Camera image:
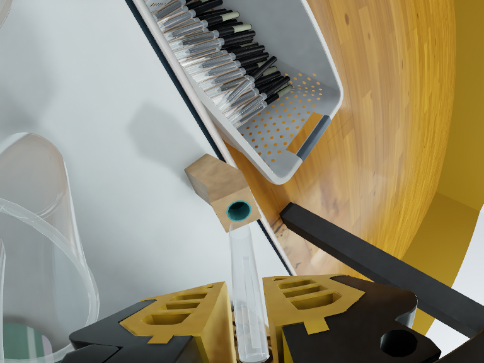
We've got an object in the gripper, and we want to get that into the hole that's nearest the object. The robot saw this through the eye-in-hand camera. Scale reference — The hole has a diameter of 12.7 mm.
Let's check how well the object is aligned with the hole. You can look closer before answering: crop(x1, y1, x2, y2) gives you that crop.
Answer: crop(170, 160, 290, 280)
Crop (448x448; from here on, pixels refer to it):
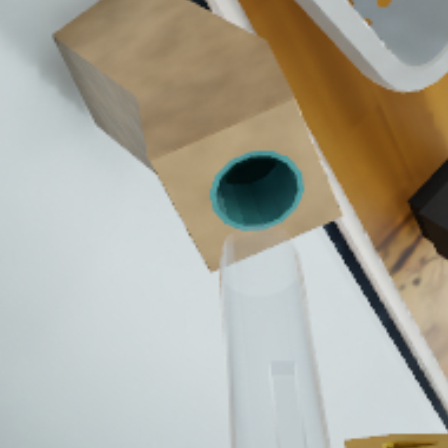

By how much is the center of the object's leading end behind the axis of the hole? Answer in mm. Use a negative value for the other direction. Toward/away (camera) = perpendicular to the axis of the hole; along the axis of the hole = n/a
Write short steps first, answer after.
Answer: Leading end at (258, 252), hole at (257, 191)
Gap along the axis ≈ 9.7 mm
Pushed straight in, it lands at (246, 214)
Its miss has a component of 18.2 px away from the viewer
Scale that way ≈ 5.36 px/mm
Offset = 18.2 / 5.36 = 3.4 mm
So: 3.4
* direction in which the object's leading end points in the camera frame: [-0.08, -0.48, 0.87]
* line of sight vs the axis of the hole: 35 deg
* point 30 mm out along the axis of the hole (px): (304, 321)
